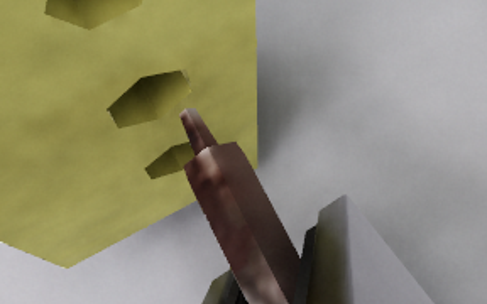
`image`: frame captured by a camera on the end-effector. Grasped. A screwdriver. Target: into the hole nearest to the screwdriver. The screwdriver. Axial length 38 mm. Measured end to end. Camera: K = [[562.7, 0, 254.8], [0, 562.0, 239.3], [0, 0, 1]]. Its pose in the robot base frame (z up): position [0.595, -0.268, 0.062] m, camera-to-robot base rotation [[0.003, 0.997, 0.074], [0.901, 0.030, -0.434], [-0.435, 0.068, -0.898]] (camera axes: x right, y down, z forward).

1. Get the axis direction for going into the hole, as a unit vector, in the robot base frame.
[-0.85, -0.53, 0.00]

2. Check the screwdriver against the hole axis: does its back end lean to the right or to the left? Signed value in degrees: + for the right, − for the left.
-2

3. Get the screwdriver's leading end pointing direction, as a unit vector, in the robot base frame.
[-0.84, -0.53, -0.10]

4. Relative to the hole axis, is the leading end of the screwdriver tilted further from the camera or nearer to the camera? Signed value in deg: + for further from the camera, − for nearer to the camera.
+5

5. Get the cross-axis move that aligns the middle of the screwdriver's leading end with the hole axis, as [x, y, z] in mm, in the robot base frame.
[0.6, -0.9, 4.8]

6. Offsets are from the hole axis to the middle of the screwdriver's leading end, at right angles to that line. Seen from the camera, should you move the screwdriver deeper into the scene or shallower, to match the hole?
Shallower

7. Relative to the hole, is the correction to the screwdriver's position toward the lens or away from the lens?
Toward the lens

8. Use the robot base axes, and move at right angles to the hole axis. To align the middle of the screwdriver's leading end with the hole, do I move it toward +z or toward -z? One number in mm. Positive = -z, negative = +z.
-4.8

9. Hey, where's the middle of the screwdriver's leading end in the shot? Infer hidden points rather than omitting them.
(187,113)

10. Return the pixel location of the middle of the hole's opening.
(151,99)

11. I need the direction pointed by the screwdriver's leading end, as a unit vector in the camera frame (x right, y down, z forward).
[-0.44, -0.86, 0.25]

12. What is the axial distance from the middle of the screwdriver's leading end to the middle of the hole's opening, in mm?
1.9 mm

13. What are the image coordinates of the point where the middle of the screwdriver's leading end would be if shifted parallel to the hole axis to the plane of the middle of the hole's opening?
(180,100)

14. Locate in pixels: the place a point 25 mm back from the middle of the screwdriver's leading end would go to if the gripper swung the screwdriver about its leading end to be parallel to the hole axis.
(288,291)
